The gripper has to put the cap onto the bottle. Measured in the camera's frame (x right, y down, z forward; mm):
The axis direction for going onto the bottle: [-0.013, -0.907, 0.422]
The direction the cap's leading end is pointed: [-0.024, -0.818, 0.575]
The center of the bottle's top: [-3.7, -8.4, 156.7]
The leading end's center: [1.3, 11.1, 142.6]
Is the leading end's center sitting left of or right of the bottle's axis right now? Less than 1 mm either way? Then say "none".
Right

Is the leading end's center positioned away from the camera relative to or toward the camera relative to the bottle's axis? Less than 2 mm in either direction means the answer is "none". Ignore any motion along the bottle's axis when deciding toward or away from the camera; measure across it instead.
Toward

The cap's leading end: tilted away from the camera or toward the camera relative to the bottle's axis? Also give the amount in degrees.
Away, 10°

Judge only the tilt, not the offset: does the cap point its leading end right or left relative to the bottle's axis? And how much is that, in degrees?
Left, 1°
